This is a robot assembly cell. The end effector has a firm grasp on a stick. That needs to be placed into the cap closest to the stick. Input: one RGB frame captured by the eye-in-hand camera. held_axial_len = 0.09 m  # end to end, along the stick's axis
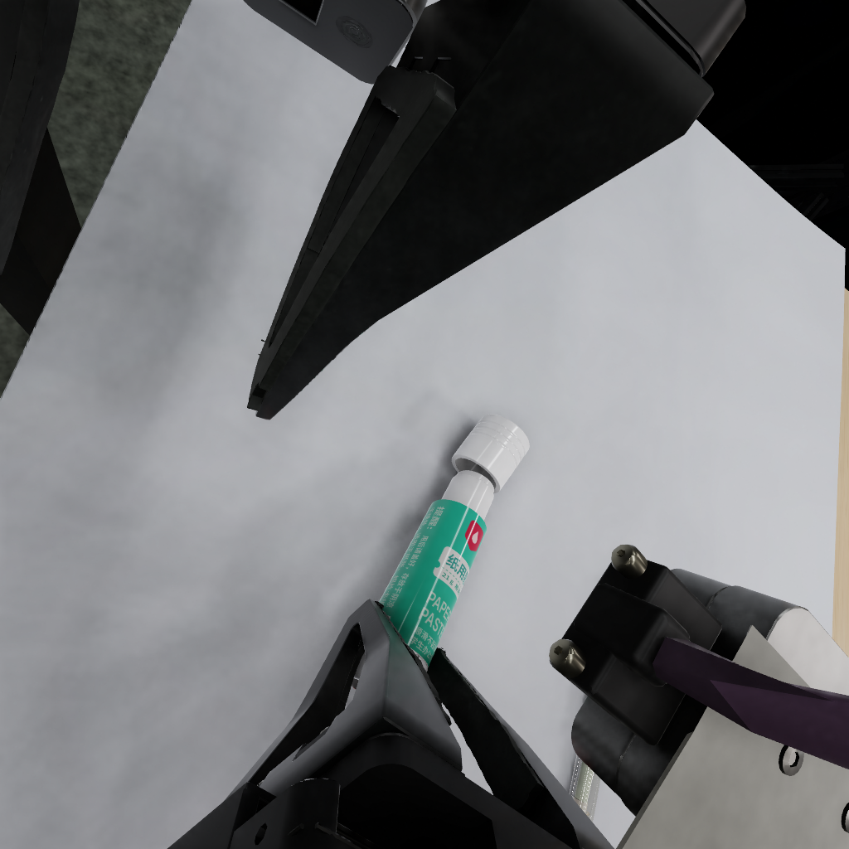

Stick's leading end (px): (474, 484)
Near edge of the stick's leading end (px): (481, 474)
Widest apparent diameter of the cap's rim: 49 px
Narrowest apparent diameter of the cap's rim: 18 px
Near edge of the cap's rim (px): (480, 466)
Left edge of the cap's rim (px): (455, 460)
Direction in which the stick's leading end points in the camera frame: [0.42, -0.67, 0.61]
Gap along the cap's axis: 3.5 mm
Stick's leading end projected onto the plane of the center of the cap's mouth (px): (479, 478)
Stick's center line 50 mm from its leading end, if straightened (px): (405, 580)
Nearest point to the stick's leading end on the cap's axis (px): (470, 480)

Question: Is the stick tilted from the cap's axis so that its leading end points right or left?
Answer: Left

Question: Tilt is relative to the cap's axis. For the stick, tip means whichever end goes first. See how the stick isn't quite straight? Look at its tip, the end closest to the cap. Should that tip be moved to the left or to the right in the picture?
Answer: Right

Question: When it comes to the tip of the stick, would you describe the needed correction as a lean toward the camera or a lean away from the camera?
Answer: Toward

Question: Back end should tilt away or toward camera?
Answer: away

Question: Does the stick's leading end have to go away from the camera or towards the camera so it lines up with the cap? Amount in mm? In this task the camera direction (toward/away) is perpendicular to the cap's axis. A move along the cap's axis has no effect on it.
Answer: Towards, 0.5 mm

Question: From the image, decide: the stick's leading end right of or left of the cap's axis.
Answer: Right

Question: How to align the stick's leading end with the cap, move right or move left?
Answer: Left
